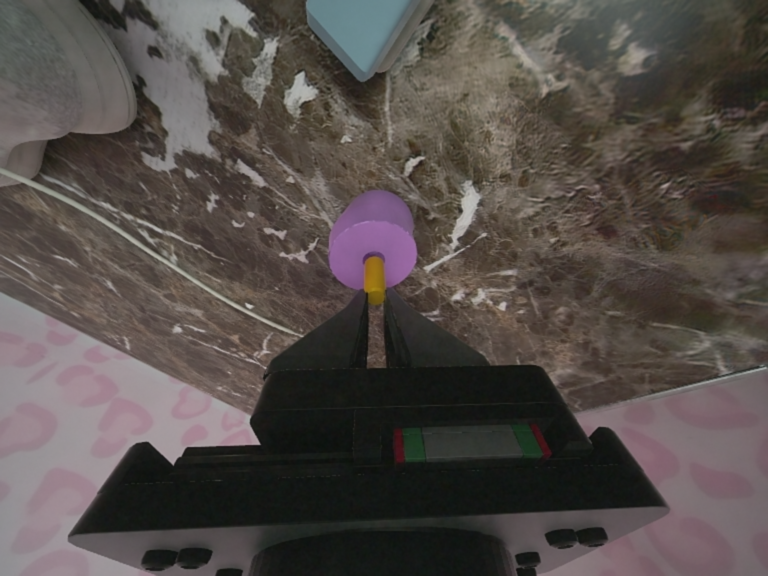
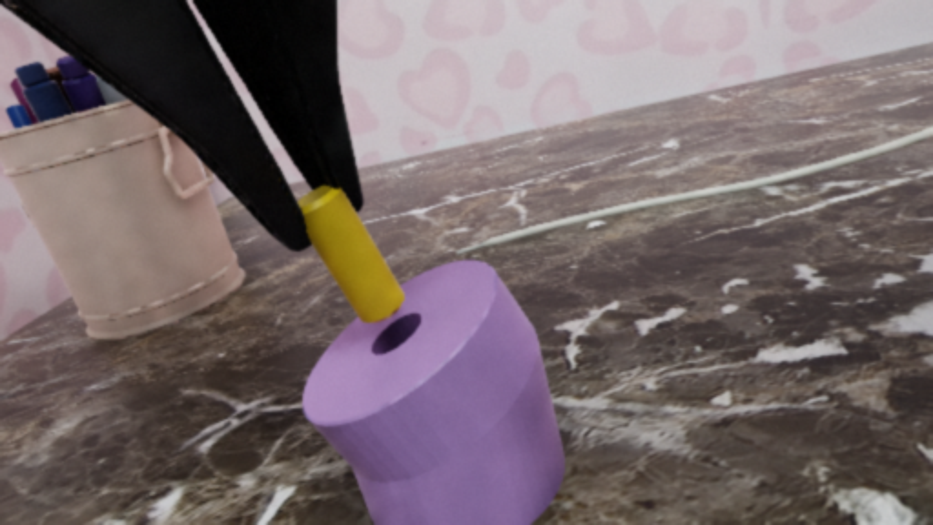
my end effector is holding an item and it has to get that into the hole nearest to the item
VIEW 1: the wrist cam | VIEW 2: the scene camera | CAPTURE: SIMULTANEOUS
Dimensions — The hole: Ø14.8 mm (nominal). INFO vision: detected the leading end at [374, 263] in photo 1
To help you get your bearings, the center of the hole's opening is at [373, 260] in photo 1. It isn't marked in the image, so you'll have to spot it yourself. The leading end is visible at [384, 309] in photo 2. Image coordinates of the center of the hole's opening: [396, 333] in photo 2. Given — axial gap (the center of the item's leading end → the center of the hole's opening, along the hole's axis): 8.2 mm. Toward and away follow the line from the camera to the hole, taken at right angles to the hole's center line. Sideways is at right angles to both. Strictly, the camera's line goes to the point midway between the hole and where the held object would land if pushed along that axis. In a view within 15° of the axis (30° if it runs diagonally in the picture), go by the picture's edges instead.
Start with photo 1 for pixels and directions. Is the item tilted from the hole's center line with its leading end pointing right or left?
Right
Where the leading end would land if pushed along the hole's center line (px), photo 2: [404, 335]
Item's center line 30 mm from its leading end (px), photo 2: [318, 203]
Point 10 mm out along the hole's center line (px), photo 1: [375, 270]
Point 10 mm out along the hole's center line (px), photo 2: [372, 303]
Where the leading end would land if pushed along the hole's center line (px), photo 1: [372, 255]
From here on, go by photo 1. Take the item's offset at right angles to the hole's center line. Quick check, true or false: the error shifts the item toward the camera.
True
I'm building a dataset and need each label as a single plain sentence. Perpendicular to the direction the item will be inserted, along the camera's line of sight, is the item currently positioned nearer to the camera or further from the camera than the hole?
It is positioned nearer to the camera.
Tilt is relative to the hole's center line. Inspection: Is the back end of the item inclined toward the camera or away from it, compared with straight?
The back end is inclined 7° toward the camera.
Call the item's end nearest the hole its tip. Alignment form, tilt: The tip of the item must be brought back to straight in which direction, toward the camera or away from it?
The tip must be brought back 7° toward the camera.
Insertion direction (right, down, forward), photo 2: [0.53, 0.77, 0.36]
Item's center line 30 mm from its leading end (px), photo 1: [375, 295]
